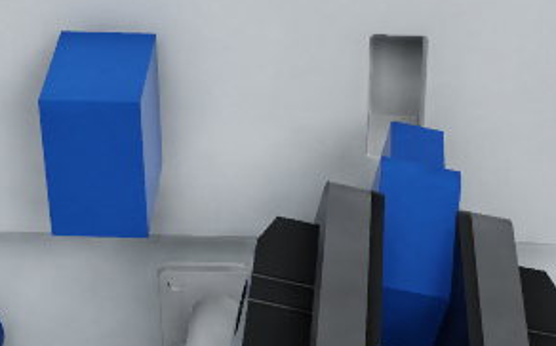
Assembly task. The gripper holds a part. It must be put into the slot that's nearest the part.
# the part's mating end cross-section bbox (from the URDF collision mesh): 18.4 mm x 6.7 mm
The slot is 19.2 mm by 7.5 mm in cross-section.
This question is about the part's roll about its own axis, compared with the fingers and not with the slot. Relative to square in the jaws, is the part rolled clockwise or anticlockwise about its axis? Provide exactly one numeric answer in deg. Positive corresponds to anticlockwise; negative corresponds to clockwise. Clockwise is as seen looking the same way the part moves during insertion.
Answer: 1
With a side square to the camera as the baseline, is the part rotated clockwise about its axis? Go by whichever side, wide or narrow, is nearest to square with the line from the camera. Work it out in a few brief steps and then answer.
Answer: Across its leading end, its midline runs from (374,177) to (425,187)
Square to the camera, that would run from (373,182) to (426,182)
So it's rolled about 14° clockwise
Answer: yes
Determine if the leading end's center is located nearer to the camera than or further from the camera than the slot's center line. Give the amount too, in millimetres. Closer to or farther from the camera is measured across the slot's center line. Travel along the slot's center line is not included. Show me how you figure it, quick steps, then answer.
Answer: Leading end at (399,182), slot at (397,98)
Gap along the axis ≈ 11.9 mm
Pushed straight in, it lands at (398,128)
Its miss has a component of 30.6 px further from the camera
Scale that way ≈ 6.14 px/mm
Offset = 30.6 / 6.14 = 5.0 mm
Answer: 5.0 mm further
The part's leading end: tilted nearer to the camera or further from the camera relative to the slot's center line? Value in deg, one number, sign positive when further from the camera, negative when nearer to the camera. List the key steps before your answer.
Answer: Leading end at (399,182)
20 mm back along its center line: (400,288)
If it were straight, that would be at (402,286)
The difference has a component of 1.7 px further from the camera
At about 6.5 px/mm, that's 1.7 / 6.5 = 0.3 mm
Its back end leans asin(0.3 / 20) = 1° that way, so its leading end points nearer to the camera
Answer: -1
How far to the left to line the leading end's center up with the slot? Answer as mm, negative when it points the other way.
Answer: 0.1
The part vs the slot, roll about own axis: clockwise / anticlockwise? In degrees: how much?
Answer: 13° clockwise
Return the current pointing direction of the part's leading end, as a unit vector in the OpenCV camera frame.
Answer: [0.02, -0.54, 0.84]
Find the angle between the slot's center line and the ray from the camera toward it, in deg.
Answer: 34
